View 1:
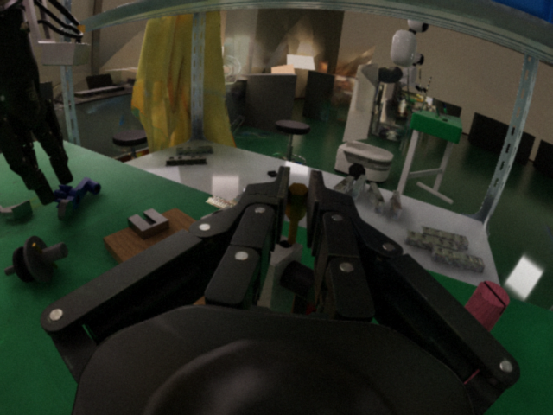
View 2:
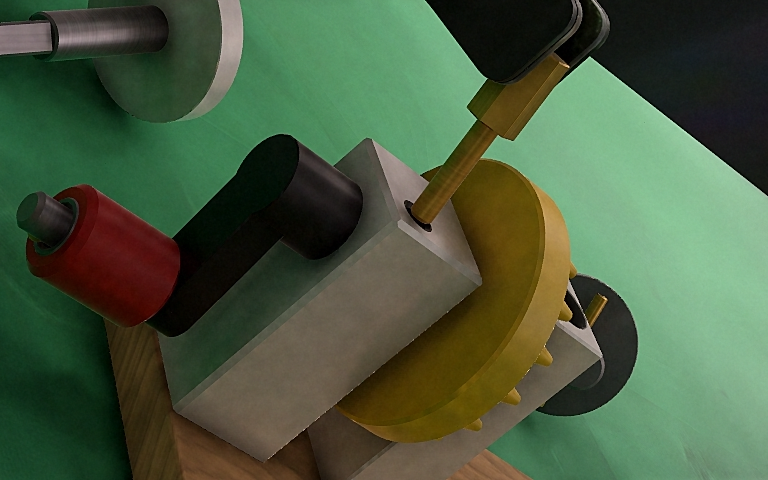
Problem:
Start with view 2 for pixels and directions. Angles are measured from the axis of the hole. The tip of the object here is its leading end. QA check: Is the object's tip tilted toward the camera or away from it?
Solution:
The tip is tilted 5° toward the camera.
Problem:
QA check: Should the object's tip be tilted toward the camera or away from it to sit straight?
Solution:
The tip should be tilted 5° away from the camera.
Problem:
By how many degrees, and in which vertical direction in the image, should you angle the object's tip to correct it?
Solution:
13° up
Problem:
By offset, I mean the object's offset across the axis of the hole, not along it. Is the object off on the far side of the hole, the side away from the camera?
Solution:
No
